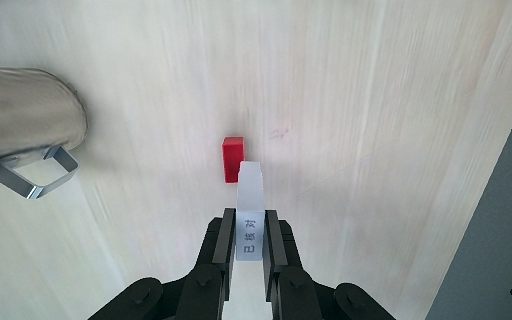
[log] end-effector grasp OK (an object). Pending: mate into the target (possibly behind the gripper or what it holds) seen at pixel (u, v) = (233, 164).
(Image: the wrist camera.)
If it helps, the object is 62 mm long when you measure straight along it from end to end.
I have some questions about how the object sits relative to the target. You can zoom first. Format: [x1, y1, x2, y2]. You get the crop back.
[150, 110, 310, 270]
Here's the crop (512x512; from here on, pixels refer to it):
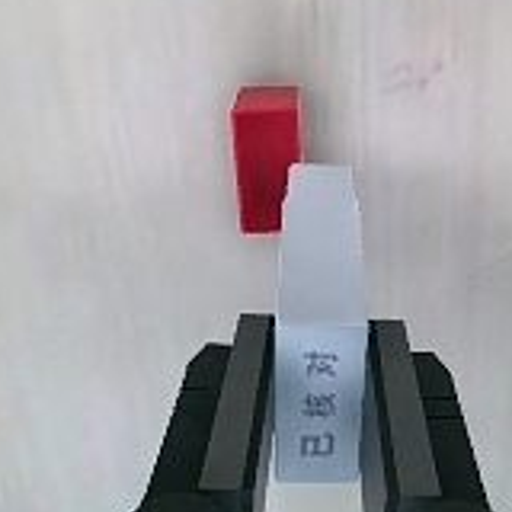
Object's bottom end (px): [318, 226]
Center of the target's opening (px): [268, 173]
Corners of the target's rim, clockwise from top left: [234, 112], [294, 110], [300, 229], [244, 231]
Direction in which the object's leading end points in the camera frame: [-0.03, -0.39, 0.92]
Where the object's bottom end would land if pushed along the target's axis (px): [317, 200]
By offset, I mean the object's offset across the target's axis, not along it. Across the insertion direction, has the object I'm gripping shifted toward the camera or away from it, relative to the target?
It has shifted away from the camera.
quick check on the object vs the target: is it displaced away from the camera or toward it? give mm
away from the camera, 7.3 mm
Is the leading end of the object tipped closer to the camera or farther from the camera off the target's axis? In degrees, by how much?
0°
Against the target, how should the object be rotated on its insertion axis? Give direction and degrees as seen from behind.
Anticlockwise 3°
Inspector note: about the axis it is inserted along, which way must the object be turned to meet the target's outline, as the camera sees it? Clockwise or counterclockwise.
counterclockwise
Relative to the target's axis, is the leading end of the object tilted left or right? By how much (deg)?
Right, 1°
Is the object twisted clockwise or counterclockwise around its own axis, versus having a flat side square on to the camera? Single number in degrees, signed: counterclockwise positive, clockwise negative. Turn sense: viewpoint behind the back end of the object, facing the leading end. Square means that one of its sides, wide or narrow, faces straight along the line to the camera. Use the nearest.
-2
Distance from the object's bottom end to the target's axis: 15.8 mm
